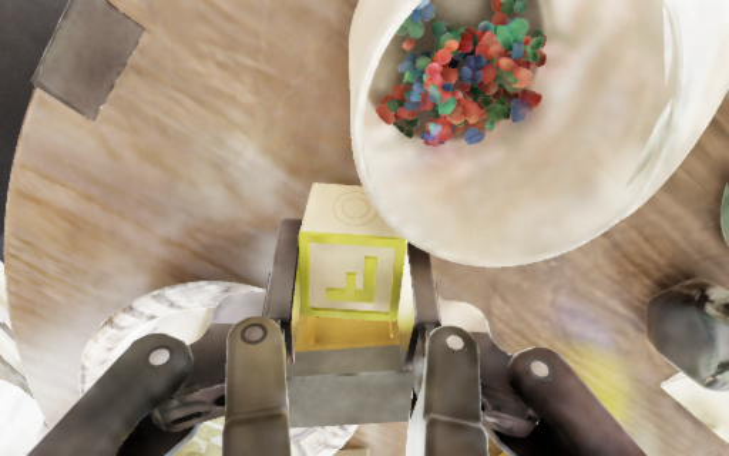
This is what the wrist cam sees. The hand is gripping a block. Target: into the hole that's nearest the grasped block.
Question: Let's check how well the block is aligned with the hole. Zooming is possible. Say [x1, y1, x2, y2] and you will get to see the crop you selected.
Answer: [240, 170, 510, 440]
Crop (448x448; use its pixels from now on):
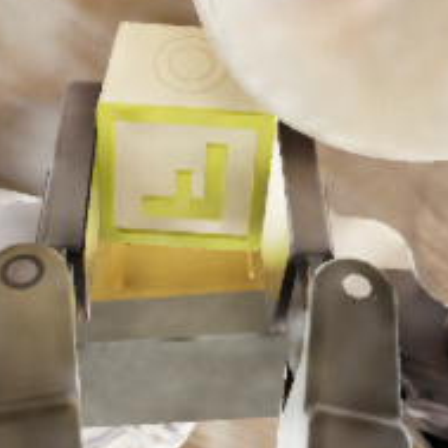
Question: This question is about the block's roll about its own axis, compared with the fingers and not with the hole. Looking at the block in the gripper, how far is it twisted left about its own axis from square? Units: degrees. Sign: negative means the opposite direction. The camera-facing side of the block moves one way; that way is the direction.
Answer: 3
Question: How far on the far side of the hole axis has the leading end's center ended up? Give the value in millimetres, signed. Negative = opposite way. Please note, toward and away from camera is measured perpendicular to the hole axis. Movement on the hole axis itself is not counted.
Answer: -11
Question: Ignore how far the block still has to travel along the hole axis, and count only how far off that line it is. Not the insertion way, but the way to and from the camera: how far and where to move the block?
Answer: 11 mm farther from the camera
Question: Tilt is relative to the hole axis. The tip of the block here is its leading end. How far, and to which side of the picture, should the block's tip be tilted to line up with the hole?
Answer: 8° to the right
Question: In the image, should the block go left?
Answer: Yes
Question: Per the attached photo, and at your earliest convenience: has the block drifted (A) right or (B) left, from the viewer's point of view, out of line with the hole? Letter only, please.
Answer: A
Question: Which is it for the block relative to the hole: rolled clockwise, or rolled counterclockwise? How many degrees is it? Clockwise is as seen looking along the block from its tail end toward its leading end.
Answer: 2 degrees clockwise
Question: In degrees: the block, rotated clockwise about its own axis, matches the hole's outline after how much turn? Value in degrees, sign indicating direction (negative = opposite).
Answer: -2
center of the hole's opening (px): (180, 230)
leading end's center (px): (184, 193)
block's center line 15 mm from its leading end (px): (188, 129)
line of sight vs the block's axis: 51 degrees
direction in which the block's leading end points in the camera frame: [-0.07, 0.85, 0.52]
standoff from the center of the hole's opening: 19 mm
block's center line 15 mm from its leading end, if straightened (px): (176, 129)
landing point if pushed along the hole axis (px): (192, 265)
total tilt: 8 degrees
